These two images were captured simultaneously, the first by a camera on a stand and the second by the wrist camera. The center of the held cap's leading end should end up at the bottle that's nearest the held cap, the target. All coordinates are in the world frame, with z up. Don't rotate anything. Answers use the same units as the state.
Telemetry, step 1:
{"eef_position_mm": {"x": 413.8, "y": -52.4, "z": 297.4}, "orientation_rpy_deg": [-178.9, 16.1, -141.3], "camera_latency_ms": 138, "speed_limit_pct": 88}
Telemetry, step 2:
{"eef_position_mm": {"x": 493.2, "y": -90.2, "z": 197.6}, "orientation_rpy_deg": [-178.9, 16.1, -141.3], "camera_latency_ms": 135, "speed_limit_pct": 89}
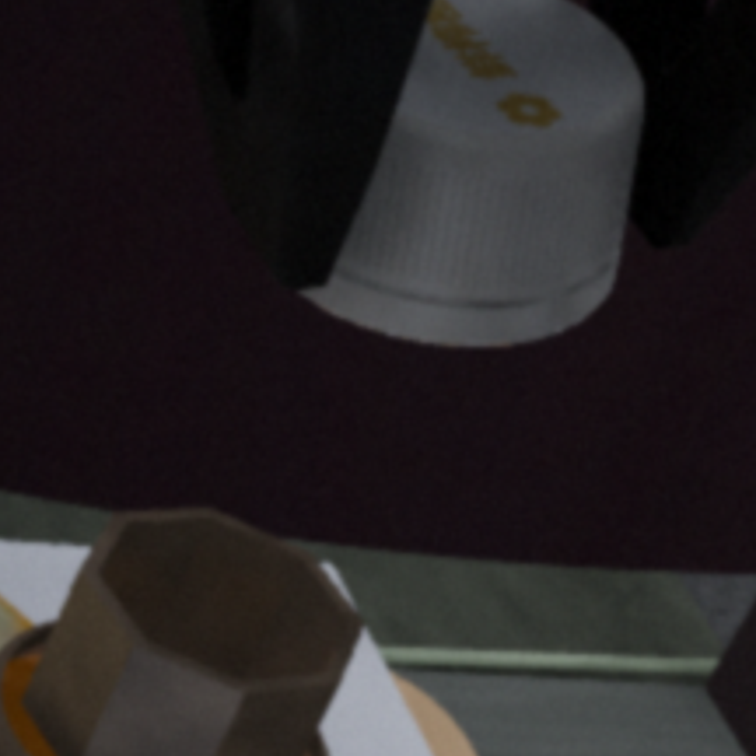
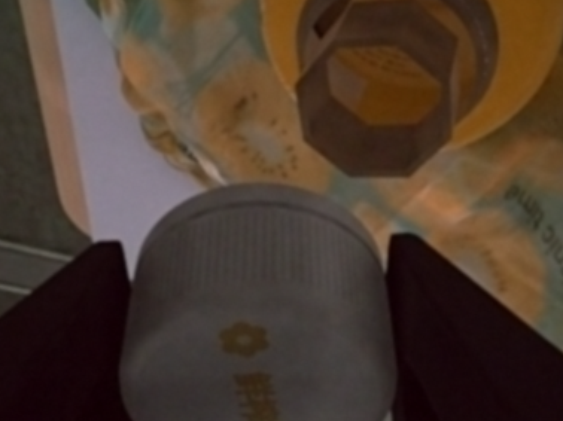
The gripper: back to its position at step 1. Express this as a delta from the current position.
{"x": -79.4, "y": 37.8, "z": 99.8}
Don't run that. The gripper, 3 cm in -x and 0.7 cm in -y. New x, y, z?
{"x": 463.2, "y": -97.2, "z": 197.6}
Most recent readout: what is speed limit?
89%
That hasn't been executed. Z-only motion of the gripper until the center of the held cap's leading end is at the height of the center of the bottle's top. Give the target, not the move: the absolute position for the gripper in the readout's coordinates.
{"x": 493.2, "y": -90.2, "z": 161.0}
